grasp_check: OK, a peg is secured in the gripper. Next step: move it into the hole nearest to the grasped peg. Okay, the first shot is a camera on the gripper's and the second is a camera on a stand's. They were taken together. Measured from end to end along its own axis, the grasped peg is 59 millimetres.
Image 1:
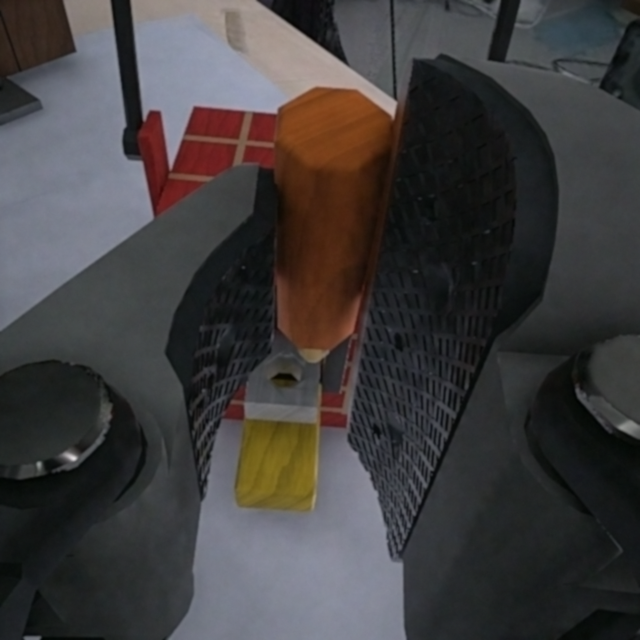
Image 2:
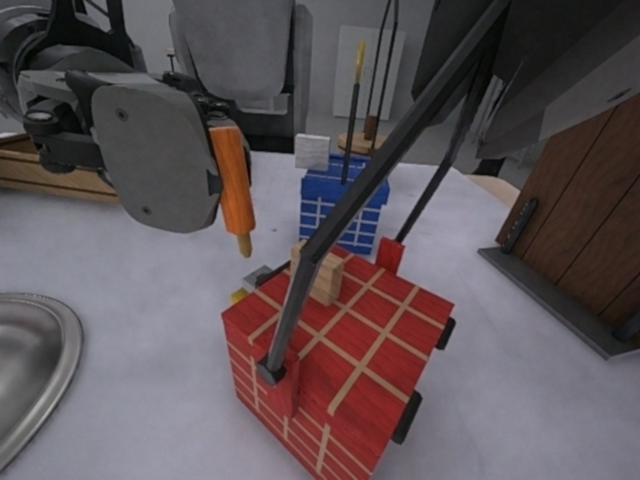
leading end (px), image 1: x=312, y=355
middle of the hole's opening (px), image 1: x=284, y=371
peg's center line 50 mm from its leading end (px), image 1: x=329, y=180
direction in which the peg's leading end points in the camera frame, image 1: [-0.05, 0.49, 0.87]
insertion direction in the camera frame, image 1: [-0.07, 0.63, 0.77]
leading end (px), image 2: x=247, y=256
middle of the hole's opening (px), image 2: x=265, y=278
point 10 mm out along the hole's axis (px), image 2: x=264, y=263
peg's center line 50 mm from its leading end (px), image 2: x=226, y=151
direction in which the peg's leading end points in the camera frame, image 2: [0.05, 0.89, 0.46]
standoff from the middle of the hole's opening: 14.6 mm
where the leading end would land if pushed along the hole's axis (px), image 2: x=249, y=279
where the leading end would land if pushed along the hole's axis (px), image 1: x=308, y=394
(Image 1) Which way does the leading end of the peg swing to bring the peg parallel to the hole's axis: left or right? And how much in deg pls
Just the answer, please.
left, 1°
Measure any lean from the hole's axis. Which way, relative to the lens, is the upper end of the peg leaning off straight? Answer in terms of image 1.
Toward the lens
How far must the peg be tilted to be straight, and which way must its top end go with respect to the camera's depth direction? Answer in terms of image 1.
10 degrees, top end away from the camera
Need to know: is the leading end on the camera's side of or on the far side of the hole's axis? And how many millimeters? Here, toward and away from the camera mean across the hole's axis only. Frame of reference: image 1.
camera's side, 5.6 mm
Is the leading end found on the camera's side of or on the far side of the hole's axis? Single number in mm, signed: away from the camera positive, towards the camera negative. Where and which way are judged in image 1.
-5.6
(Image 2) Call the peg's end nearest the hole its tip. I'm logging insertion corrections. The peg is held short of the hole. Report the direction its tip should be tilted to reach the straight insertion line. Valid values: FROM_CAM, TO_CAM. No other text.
FROM_CAM
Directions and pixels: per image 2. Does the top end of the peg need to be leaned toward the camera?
Yes
